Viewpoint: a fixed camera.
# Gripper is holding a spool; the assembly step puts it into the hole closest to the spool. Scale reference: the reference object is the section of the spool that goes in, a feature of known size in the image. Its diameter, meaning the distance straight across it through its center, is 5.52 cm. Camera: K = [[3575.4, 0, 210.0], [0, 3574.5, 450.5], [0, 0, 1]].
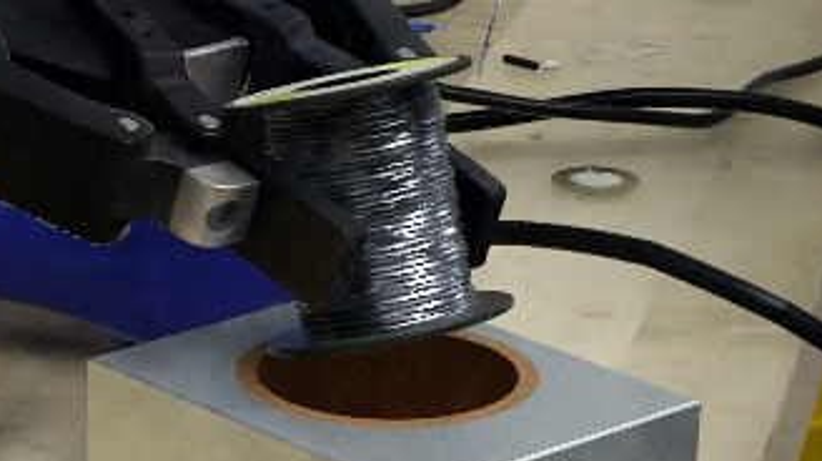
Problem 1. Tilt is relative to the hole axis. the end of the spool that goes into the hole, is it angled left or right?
right

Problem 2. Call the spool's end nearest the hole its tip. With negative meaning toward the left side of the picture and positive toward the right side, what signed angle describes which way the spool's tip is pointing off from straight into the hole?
+13°

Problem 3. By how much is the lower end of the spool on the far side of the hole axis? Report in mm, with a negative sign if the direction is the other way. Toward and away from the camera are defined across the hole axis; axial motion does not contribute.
-0.6

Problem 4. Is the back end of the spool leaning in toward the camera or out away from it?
away

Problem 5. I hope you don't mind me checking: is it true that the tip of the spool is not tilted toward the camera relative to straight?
No

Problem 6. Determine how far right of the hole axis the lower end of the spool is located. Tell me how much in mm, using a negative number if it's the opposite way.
0.5

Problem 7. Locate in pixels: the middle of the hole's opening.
[387, 372]

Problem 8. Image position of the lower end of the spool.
[391, 328]

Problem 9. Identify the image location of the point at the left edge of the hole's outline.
[255, 369]

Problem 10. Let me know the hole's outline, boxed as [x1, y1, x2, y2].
[257, 328, 519, 419]

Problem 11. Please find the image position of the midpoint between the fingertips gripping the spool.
[420, 254]

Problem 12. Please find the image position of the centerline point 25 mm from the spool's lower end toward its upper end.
[369, 216]

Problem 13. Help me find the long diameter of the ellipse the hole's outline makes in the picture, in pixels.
262

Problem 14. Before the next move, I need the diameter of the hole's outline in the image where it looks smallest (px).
91

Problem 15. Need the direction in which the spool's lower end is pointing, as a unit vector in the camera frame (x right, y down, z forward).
[0.20, 0.97, 0.16]

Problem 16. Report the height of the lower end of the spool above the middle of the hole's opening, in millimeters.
10.7

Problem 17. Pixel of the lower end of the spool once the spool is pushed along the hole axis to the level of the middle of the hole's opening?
[389, 373]

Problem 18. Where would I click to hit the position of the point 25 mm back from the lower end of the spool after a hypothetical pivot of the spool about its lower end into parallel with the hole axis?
[394, 219]

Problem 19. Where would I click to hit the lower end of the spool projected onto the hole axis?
[388, 327]
